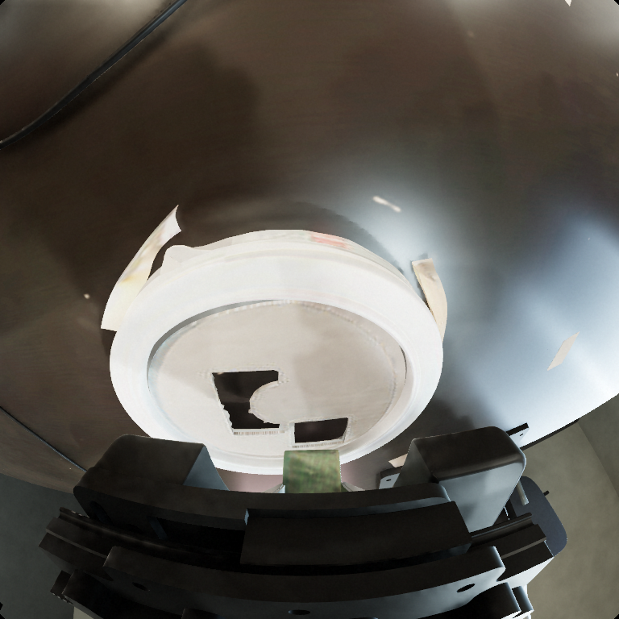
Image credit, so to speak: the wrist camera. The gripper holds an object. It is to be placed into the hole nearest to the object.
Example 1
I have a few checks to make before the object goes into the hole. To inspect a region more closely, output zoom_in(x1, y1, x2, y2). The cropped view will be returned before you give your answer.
zoom_in(240, 400, 380, 540)
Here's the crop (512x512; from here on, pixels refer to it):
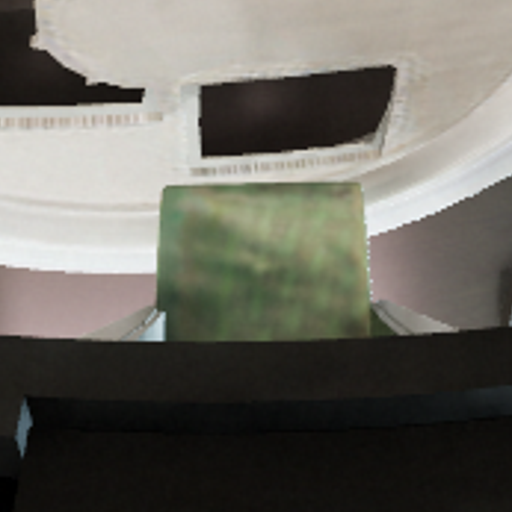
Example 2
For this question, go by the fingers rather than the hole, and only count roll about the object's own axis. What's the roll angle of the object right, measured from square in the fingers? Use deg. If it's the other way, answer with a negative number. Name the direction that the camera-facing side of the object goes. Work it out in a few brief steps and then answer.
Across its leading end, its midline runs from [168, 213] to [359, 209]
Square in the fingers, that would run from [168, 212] to [359, 209]
So it's rolled about 1° left
Answer: -1
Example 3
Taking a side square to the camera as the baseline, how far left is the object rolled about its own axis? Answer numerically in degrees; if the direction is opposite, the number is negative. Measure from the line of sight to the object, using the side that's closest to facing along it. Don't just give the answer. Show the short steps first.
Across its leading end, its midline runs from [168, 213] to [359, 209]
Square to the camera, that would run from [168, 212] to [359, 209]
So it's rolled about 1° left
Answer: 1
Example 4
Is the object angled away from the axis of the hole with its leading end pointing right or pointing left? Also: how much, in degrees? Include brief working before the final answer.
Leading end at [264, 212]
20 mm back along its center line: [265, 332]
If it were straight, that would be at [279, 328]
The difference has a component of 14.2 px left
At about 6.81 px/mm, that's 14.2 / 6.81 = 2.1 mm
Its tail end leans asin(2.1 / 20) = 6° that way, so its leading end points right
Answer: 6° right
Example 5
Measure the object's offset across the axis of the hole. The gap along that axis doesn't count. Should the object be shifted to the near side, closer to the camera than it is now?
No
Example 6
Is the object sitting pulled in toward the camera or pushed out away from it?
Pulled in toward the camera, 12.3 mm.
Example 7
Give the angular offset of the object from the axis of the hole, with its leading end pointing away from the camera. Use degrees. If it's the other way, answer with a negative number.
-5
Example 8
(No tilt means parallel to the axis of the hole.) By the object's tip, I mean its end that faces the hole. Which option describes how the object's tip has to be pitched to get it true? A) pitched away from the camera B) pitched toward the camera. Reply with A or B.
A
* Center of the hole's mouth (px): [290, 125]
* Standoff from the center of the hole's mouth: 22.2 mm
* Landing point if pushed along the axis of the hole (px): [249, 96]
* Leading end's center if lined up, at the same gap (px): [307, 236]
